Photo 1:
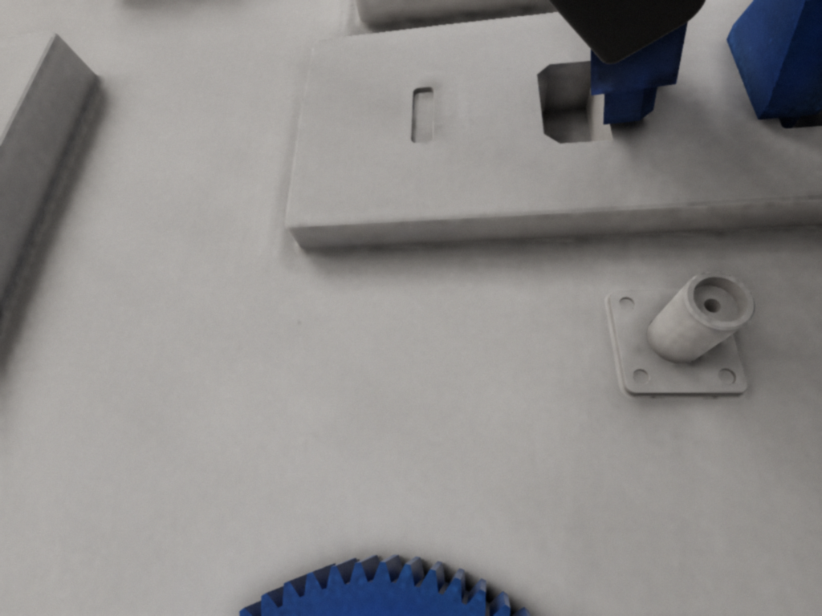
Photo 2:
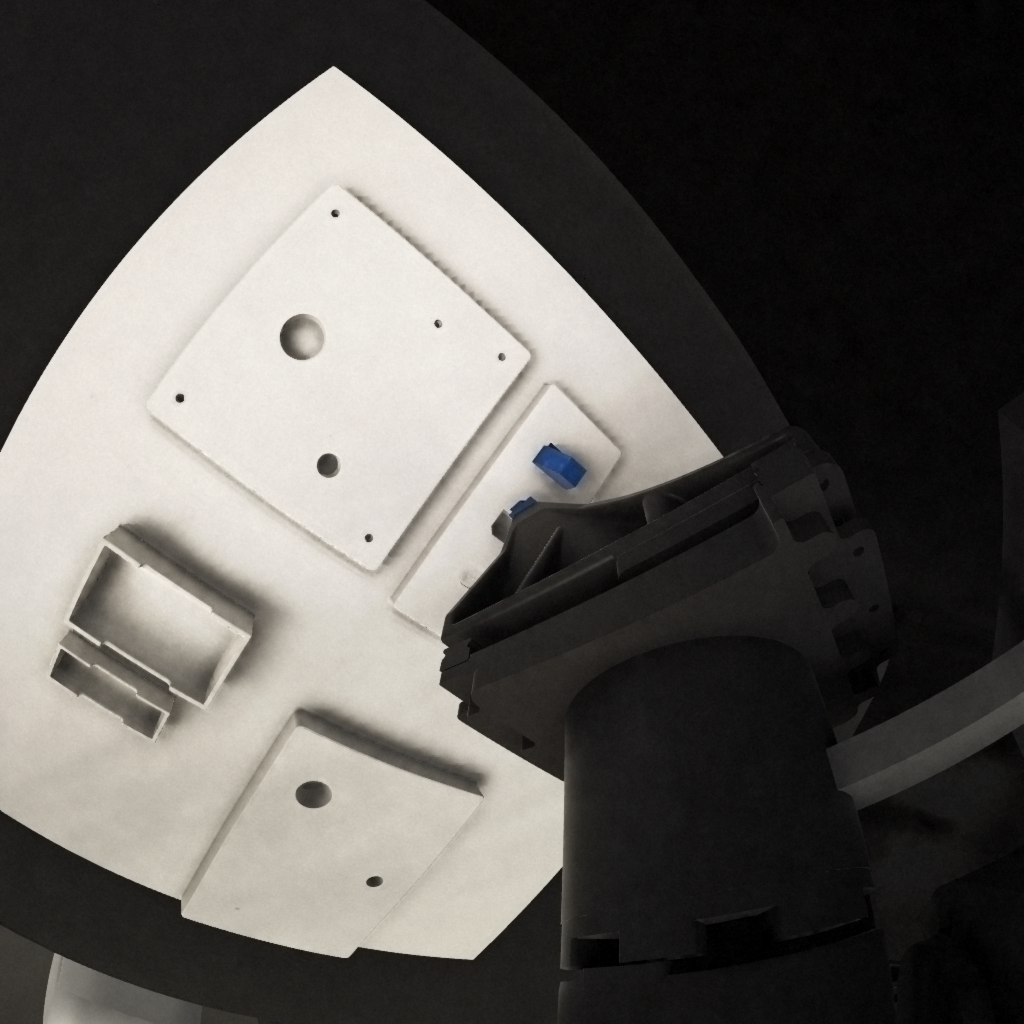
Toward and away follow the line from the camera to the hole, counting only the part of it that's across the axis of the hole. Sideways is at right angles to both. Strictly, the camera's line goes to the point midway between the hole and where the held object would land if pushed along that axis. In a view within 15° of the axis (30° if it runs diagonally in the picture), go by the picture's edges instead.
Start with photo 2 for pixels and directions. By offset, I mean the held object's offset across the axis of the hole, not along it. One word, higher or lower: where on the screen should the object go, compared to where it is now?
lower
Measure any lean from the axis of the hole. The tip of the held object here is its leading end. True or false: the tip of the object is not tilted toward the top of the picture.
False
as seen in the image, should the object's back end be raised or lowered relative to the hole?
it should be raised.
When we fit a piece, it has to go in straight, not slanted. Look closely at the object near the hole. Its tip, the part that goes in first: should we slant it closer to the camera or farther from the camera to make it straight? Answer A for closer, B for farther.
A
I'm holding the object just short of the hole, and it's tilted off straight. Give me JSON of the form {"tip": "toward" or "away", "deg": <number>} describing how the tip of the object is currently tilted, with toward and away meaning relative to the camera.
{"tip": "away", "deg": 5}
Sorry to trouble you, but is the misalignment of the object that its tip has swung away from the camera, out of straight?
Yes
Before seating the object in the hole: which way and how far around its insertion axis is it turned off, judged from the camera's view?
clockwise 10°
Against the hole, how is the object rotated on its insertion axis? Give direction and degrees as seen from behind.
Clockwise 10°
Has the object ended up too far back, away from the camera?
Yes
